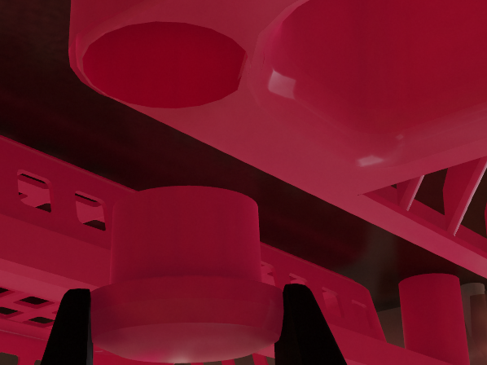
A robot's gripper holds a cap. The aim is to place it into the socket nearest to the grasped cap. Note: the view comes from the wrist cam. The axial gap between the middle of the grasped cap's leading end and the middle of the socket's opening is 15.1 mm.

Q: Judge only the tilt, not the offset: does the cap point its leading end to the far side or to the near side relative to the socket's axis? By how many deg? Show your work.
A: Leading end at (185, 209)
20 mm back along its center line: (186, 341)
If it were straight, that would be at (186, 339)
The difference has a component of 2.2 px to the far side
At about 1.7 px/mm, that's 2.2 / 1.7 = 1.3 mm
Its tail end leans asin(1.3 / 20) = 4° that way, so its leading end points to the near side
So: Near side, 4°
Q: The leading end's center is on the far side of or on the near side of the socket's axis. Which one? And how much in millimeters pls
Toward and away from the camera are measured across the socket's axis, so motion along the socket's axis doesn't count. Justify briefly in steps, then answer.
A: Leading end at (185, 209), socket at (167, 67)
Gap along the axis ≈ 15.1 mm
Pushed straight in, it lands at (185, 121)
Its miss has a component of 53.2 px to the far side
Scale that way ≈ 3.2 px/mm
Offset = 53.2 / 3.2 = 16.6 mm
So: Far side, 16.6 mm
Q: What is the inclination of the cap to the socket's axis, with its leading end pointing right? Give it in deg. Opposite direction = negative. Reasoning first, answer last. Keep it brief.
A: Leading end at (185, 209)
20 mm back along its center line: (186, 341)
If it were straight, that would be at (186, 339)
The difference has a component of 0.5 px right
At about 6.95 px/mm, that's 0.5 / 6.95 = 0.1 mm
Its tail end leans asin(0.1 / 20) = 0° that way
So: 0
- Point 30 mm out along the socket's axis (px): (166, 268)
